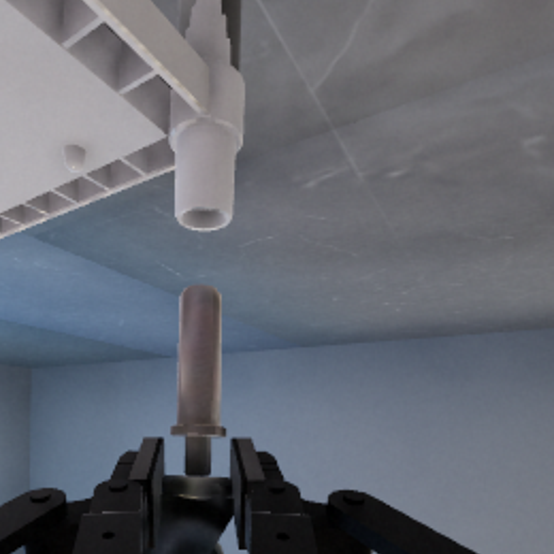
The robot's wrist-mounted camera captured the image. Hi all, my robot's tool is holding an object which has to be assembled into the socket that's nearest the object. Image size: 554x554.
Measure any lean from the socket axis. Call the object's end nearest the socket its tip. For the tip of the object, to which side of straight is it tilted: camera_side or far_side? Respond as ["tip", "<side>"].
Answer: ["tip", "far_side"]

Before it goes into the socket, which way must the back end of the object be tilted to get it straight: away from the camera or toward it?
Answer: The back end must be tilted 5° away from the camera.

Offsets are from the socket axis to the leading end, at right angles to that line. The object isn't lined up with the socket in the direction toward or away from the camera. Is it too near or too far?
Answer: Too near

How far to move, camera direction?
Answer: 2.9 mm away from the camera.
